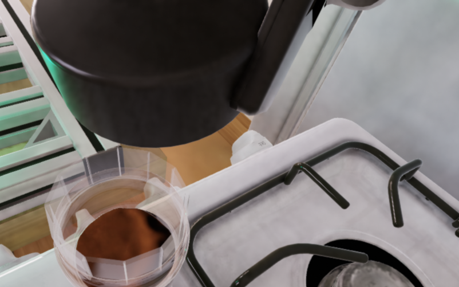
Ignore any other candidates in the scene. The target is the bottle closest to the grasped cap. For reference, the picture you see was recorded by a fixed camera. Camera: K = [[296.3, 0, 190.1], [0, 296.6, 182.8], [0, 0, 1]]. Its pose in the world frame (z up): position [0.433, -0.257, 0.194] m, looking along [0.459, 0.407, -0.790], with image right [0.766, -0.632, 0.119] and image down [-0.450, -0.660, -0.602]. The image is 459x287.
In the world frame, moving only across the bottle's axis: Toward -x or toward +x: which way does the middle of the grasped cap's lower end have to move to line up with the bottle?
-x

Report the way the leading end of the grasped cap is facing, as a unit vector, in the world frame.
[0.19, 0.05, -0.98]

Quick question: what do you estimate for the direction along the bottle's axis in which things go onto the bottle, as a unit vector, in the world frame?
[0.00, 0.00, -1.00]

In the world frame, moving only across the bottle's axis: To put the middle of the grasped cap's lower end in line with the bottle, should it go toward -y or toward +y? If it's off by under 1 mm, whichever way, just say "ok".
-y

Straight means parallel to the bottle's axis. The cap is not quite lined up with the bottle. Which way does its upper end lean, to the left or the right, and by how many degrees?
To the left, 8°

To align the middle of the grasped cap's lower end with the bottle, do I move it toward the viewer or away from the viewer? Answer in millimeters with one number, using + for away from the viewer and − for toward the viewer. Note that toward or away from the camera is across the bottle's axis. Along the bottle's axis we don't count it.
-17

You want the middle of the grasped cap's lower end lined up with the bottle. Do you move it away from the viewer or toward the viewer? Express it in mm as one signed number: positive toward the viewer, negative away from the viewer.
17

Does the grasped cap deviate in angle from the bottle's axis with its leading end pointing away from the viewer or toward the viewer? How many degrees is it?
Away, 8 degrees
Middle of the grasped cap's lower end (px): [158, 70]
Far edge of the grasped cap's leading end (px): [152, 12]
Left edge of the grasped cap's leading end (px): [62, 77]
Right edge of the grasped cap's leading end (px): [252, 63]
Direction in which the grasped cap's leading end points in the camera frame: [0.00, 0.47, 0.88]
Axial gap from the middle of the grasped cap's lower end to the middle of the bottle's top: 34 mm
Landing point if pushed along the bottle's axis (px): [155, 156]
